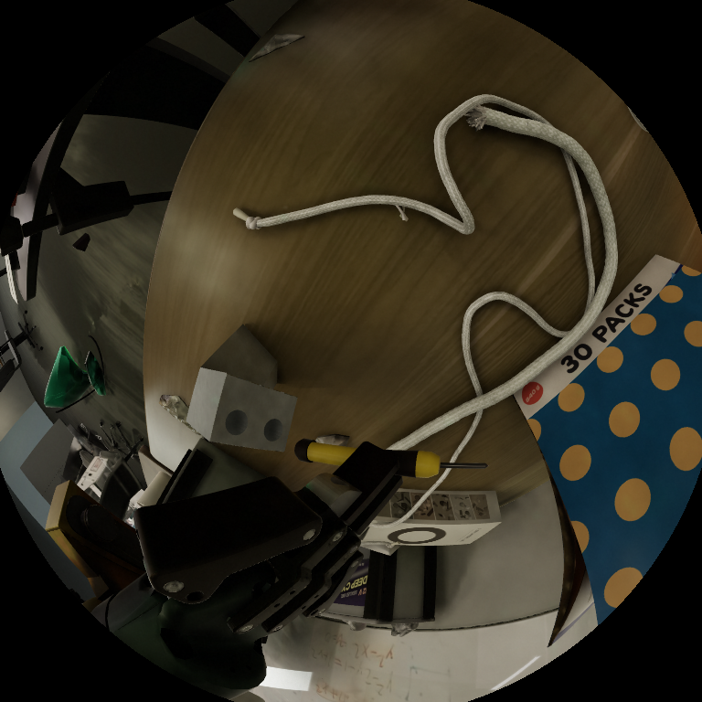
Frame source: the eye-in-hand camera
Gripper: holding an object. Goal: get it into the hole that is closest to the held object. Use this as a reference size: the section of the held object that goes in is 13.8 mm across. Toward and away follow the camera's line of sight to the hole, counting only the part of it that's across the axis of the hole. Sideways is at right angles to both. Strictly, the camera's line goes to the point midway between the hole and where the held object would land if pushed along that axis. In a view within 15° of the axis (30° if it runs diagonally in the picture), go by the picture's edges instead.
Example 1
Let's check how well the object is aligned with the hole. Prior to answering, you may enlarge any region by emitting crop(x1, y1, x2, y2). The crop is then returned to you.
crop(220, 390, 350, 520)
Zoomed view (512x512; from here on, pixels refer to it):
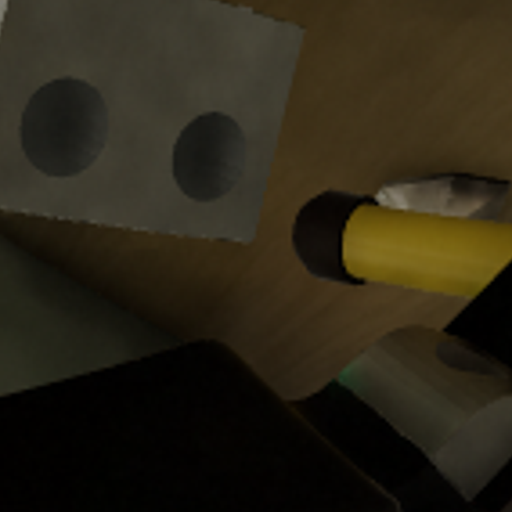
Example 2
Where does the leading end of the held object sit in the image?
(311, 231)
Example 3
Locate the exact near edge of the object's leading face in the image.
(290, 222)
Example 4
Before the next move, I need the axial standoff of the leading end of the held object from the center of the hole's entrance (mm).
22.8 mm
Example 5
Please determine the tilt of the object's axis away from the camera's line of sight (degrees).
57 degrees
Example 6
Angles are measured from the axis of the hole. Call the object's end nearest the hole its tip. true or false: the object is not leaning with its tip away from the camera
true
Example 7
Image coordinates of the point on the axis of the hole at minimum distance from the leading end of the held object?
(300, 193)
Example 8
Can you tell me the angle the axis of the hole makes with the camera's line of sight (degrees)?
38 degrees
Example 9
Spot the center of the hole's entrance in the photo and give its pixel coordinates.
(210, 157)
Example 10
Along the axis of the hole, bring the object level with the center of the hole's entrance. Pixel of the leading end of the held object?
(221, 192)
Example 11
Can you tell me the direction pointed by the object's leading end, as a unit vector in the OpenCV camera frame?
[-0.92, 0.03, 0.39]
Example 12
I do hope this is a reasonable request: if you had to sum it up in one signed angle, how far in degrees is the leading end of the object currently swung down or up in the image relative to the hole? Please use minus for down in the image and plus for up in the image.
-10°
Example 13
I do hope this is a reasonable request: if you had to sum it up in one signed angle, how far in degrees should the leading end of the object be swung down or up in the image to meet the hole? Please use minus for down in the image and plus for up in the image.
+10°
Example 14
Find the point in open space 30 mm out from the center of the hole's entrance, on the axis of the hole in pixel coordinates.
(332, 205)
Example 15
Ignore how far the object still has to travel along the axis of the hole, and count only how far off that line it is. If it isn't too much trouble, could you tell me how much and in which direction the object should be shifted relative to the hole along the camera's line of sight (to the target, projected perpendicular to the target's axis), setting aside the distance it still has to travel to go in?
5.1 mm toward the camera
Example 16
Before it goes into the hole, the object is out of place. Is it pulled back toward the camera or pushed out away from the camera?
Pushed out
